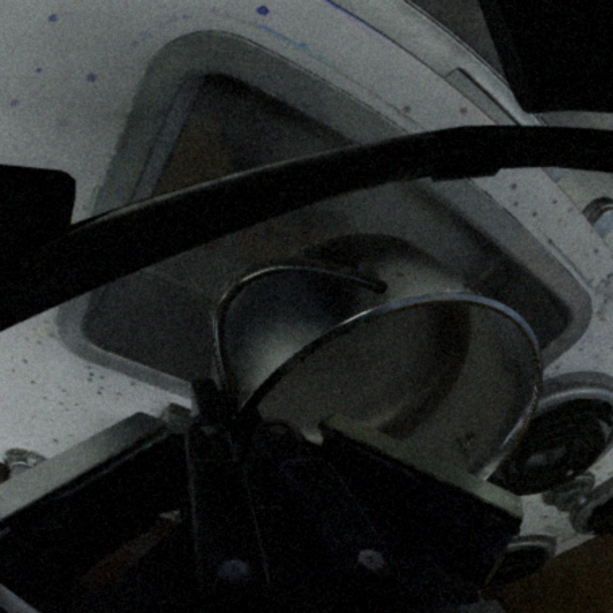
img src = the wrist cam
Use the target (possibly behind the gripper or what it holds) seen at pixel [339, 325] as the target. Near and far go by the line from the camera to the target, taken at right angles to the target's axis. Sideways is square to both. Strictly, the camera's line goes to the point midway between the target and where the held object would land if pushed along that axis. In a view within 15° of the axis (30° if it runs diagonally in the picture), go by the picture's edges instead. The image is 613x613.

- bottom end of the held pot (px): (339, 350)
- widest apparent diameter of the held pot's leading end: 230 px
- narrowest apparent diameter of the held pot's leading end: 176 px
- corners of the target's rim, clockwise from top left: (191, 58), (577, 321), (392, 463), (74, 340)
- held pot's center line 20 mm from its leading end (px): (355, 380)
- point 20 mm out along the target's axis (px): (344, 355)
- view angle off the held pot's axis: 43°
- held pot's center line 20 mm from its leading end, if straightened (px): (344, 386)
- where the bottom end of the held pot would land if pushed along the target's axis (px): (333, 313)

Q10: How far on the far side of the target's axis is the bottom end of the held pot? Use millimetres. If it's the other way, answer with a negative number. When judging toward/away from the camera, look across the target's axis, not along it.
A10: -8.0

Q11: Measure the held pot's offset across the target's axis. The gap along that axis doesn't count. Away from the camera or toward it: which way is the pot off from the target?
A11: toward

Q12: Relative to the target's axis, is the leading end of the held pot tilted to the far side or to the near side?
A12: far side

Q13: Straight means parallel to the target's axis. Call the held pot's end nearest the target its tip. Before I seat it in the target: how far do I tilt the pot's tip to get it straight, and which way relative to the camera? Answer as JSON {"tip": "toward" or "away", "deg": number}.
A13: {"tip": "toward", "deg": 5}

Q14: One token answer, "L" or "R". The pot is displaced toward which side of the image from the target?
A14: L

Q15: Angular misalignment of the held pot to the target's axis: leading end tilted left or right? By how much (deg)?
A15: 15° left

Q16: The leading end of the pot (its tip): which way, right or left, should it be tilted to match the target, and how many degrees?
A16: Right, 15°
